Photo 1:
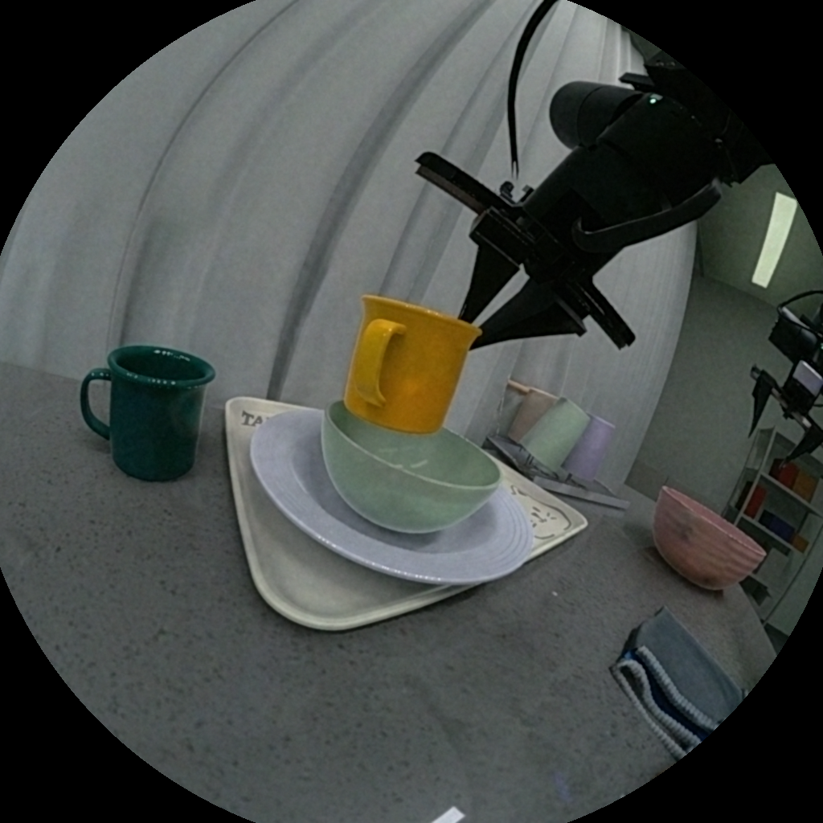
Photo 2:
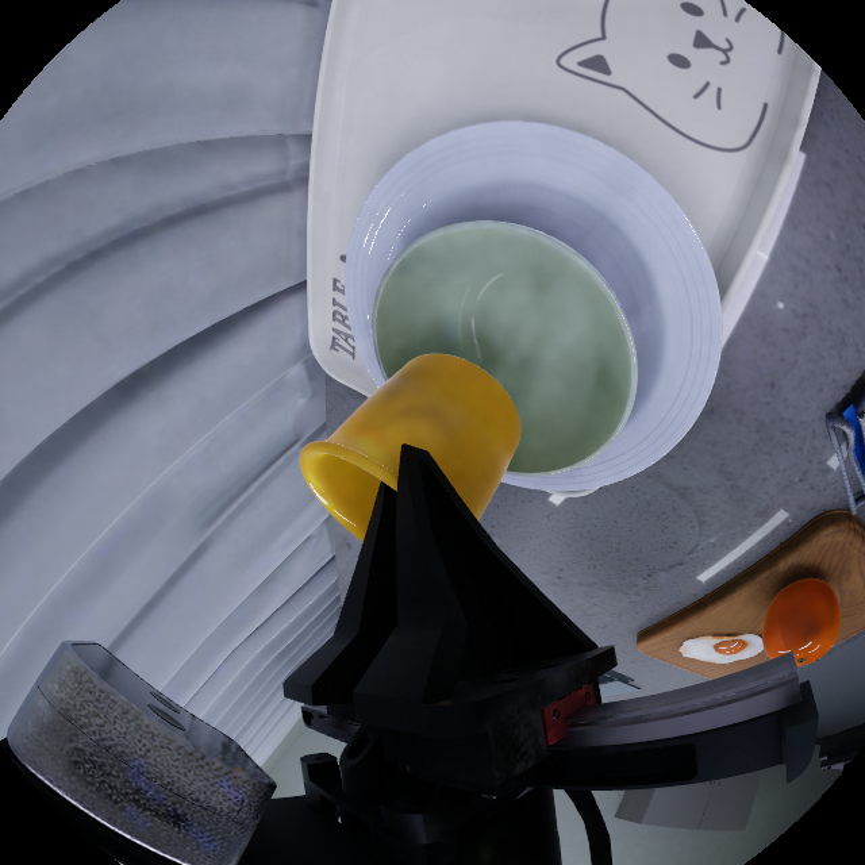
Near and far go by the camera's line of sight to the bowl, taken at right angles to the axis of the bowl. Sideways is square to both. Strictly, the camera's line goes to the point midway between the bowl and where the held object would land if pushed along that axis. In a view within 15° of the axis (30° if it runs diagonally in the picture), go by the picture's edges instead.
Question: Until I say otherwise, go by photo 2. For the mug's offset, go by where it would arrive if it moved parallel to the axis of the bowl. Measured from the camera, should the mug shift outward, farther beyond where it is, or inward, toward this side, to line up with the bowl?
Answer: Inward
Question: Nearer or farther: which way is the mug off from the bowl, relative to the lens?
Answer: Farther
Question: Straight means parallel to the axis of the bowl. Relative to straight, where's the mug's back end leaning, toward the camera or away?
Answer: It's leaning away from the camera.
